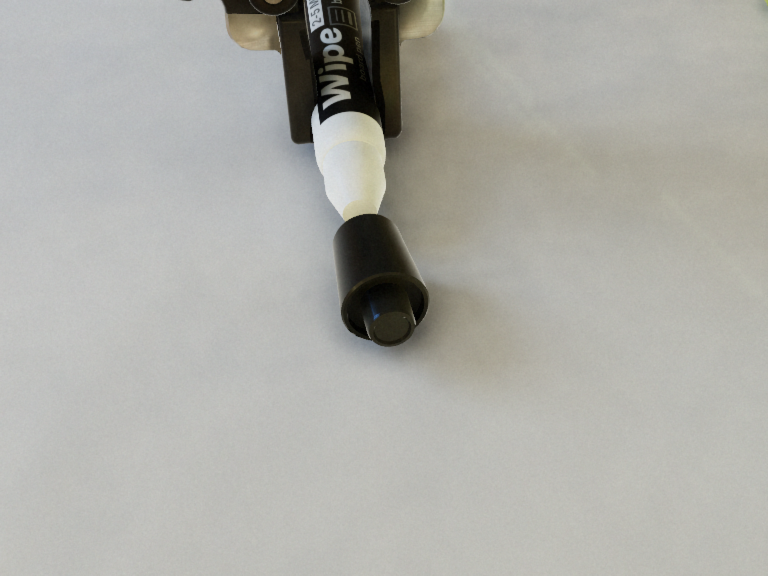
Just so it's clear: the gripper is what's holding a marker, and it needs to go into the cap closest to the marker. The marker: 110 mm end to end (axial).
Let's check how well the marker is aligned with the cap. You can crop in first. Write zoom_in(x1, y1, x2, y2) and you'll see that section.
zoom_in(220, 50, 450, 280)
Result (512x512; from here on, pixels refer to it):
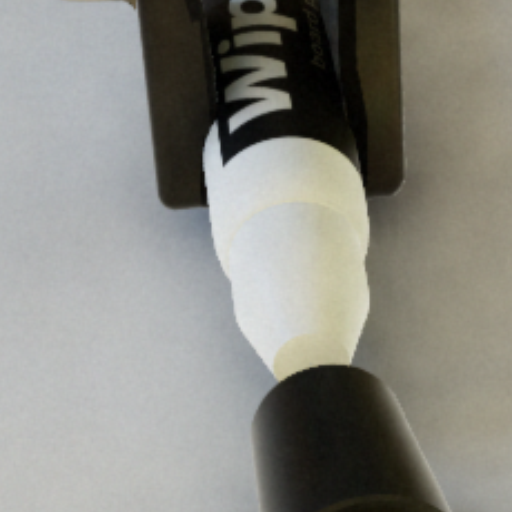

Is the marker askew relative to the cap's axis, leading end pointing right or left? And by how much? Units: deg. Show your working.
Leading end at [311, 363]
50 mm back along its center line: [271, 93]
If it were straight, that would be at [237, 111]
The difference has a component of 38.0 px right
At about 8.57 px/mm, that's 38.0 / 8.57 = 4.4 mm
Its rear end leans asin(4.4 / 50) = 5° that way, so its leading end points left
Final answer: 5° left

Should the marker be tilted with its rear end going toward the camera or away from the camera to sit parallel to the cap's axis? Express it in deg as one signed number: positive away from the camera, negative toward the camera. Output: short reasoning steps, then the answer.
Leading end at [311, 363]
50 mm back along its center line: [271, 93]
If it were straight, that would be at [237, 111]
The difference has a component of 8.4 px toward the camera
At about 7.32 px/mm, that's 8.4 / 7.32 = 1.1 mm
Its rear end leans asin(1.1 / 50) = 1° that way, so its leading end points away from the camera
Final answer: +1
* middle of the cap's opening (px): [325, 425]
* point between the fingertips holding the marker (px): [276, 162]
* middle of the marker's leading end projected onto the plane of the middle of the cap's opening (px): [328, 424]
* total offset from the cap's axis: 0.4 mm
